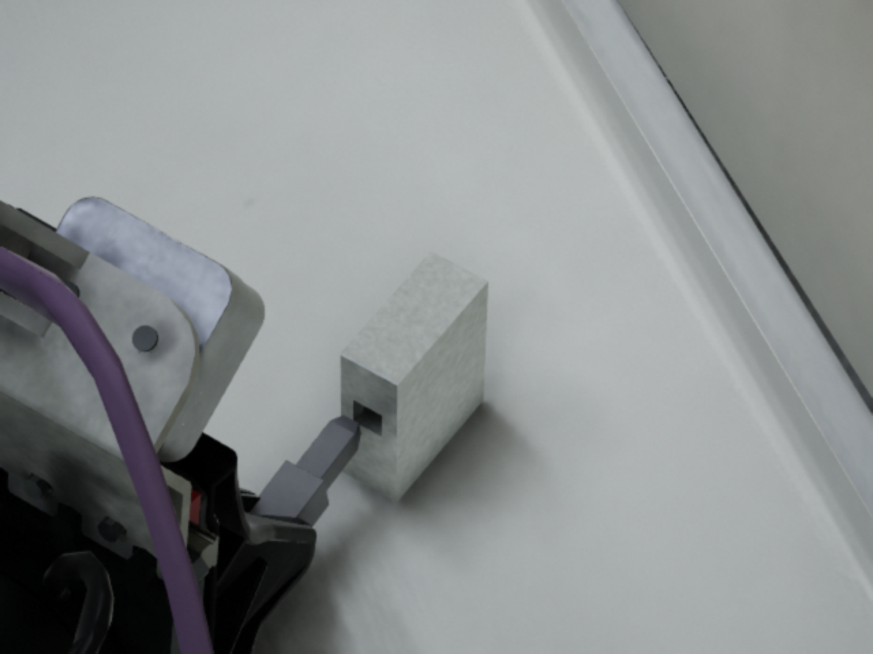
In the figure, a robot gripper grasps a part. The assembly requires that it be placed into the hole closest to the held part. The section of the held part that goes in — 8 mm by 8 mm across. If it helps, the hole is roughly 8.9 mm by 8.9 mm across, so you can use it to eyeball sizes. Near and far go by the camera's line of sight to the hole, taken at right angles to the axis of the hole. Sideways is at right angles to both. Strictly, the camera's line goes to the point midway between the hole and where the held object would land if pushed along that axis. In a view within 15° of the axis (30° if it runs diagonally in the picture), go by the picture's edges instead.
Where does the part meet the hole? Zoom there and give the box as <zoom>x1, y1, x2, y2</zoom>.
<zoom>270, 360, 430, 520</zoom>
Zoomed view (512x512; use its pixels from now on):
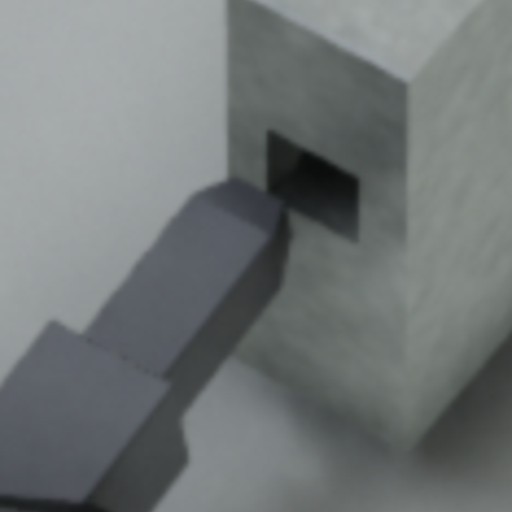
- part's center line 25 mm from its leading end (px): (85, 435)

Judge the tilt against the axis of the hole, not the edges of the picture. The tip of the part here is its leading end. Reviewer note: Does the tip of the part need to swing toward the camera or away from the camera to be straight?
The tip needs to swing 7° away from the camera.

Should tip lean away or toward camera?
away
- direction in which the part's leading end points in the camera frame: [0.55, -0.72, 0.42]

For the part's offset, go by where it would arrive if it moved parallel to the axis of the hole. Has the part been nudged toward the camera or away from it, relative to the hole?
Away from it

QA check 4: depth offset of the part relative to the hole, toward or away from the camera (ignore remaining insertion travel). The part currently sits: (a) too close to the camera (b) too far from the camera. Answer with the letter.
b

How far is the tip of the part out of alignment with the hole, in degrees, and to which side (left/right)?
4 degrees, left

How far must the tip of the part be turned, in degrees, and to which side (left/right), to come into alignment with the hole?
4 degrees, right

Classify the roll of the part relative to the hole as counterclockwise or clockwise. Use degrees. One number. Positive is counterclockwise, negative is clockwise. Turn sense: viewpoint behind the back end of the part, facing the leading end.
1
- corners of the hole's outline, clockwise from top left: (266, 127), (359, 178), (358, 245), (266, 195)
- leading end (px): (264, 203)
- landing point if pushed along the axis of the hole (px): (276, 189)

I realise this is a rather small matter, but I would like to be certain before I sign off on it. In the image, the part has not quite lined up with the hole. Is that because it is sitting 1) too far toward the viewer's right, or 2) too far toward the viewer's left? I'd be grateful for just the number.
2

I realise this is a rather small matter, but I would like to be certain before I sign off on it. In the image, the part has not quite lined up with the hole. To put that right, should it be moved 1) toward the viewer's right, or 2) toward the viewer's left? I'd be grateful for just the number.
1
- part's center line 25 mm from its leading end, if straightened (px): (81, 411)
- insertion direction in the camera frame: [0.56, -0.64, 0.53]
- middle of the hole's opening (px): (312, 186)
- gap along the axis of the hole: 1.8 mm

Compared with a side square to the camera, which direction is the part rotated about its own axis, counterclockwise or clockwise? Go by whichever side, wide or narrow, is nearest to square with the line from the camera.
counterclockwise
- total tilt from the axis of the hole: 8°
